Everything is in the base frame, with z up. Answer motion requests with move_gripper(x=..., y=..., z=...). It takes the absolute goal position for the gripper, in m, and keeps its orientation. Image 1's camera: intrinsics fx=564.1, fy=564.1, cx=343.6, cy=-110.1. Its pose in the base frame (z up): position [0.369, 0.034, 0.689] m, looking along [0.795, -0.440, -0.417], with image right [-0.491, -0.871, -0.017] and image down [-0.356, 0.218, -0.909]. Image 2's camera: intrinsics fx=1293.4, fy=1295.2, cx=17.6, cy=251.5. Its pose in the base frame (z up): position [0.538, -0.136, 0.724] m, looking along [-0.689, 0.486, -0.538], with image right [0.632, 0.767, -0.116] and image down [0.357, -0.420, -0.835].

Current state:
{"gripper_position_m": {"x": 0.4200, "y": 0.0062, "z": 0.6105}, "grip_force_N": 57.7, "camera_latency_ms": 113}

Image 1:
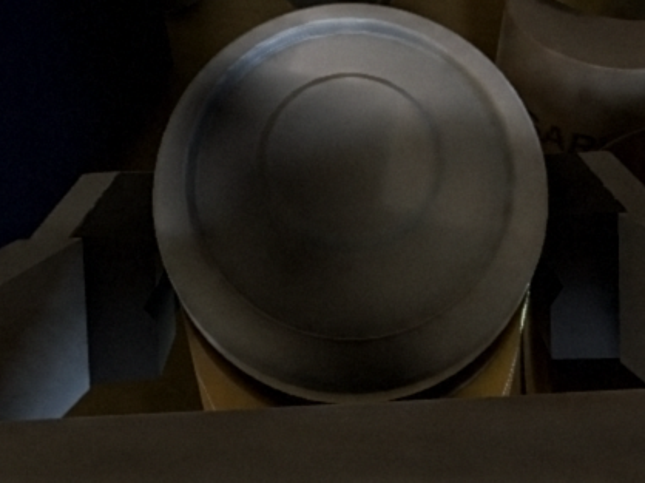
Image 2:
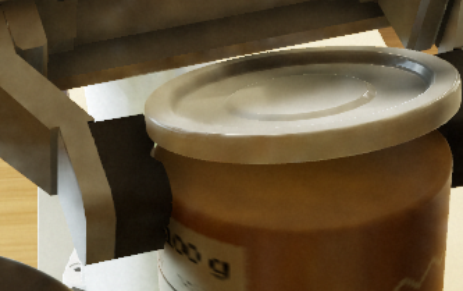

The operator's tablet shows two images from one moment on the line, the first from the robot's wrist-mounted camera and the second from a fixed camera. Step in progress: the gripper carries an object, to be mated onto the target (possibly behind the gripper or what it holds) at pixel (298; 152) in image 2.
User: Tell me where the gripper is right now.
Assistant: {"x": 0.4200, "y": 0.0062, "z": 0.6105}
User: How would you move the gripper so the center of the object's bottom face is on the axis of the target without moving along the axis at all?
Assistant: move_gripper(x=0.4198, y=0.0061, z=0.6105)
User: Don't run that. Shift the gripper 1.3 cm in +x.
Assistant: move_gripper(x=0.4330, y=0.0062, z=0.6105)
